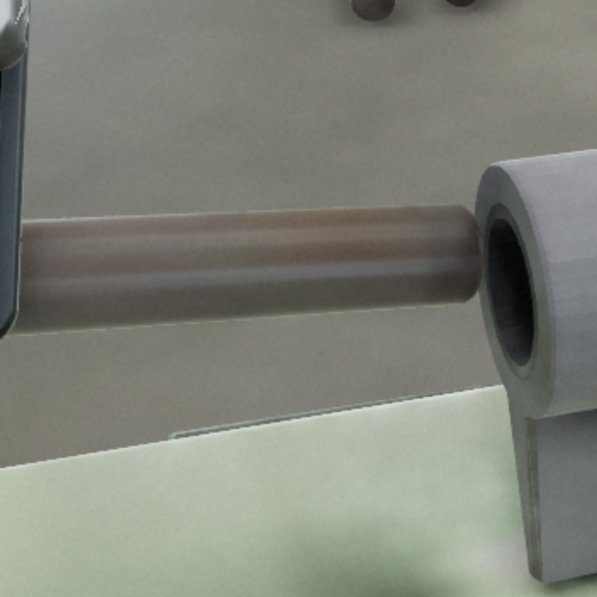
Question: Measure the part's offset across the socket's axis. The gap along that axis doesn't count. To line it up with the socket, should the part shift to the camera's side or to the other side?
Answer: the camera's side
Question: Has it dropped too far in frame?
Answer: No
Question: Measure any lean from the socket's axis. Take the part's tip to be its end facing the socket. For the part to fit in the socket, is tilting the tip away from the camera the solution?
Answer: No
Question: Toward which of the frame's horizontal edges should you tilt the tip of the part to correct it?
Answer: Toward the top edge
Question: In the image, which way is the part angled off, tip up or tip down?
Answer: Tip down
